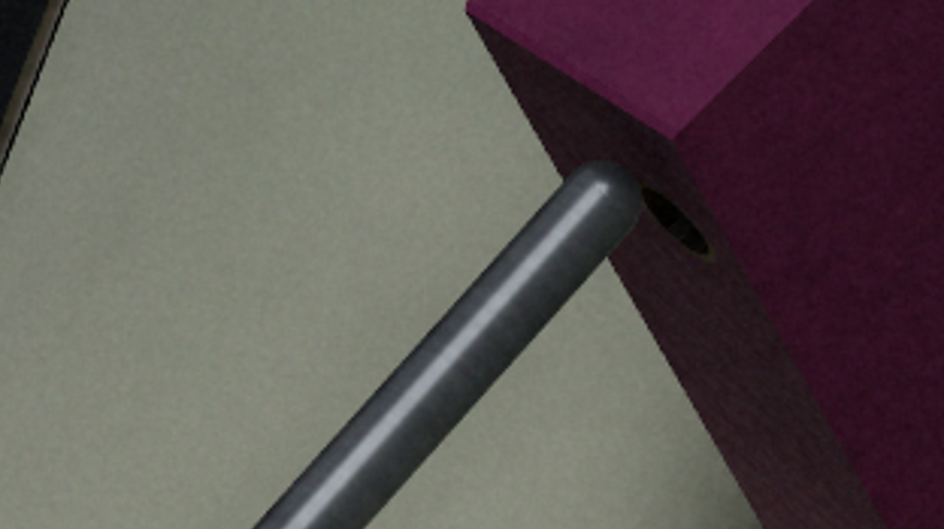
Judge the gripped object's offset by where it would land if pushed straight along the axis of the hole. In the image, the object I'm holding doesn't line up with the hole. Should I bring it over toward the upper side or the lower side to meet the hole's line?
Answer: lower

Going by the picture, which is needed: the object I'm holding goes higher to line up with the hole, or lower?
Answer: lower

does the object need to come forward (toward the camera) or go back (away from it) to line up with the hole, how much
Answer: back, 6.3 mm

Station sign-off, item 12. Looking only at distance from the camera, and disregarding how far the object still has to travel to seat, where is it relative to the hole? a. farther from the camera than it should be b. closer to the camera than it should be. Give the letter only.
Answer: b

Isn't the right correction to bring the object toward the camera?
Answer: No

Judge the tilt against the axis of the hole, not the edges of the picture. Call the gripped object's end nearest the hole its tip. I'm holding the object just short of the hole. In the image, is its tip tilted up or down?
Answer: Up

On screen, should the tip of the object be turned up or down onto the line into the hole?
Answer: down

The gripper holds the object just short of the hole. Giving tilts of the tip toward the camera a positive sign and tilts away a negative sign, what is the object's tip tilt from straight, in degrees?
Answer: -2.9°

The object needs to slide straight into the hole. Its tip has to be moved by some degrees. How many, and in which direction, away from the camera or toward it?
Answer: 2.9 degrees, toward the camera.
